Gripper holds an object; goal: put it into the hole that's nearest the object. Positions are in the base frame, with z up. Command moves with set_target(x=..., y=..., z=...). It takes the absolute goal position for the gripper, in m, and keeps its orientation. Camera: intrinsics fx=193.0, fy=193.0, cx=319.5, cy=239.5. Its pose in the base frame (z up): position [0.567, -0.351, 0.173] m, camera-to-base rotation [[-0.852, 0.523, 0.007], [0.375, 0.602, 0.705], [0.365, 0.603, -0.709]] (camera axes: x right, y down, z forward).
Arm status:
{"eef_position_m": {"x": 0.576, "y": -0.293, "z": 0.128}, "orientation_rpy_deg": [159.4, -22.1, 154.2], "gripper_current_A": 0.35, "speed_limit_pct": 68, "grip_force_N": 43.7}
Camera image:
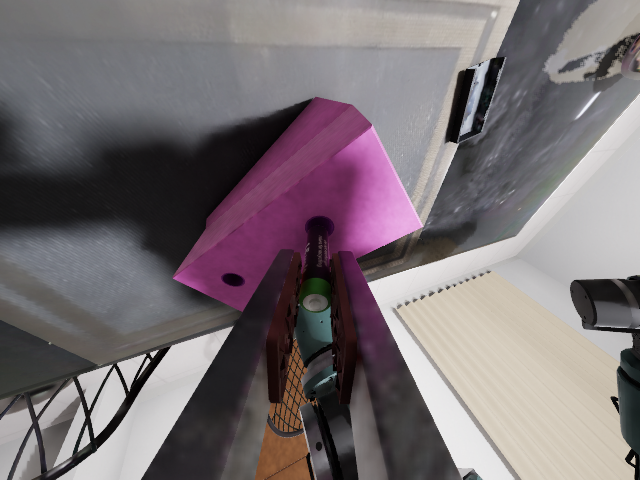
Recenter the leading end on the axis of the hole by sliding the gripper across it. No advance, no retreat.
set_target(x=0.575, y=-0.294, z=0.128)
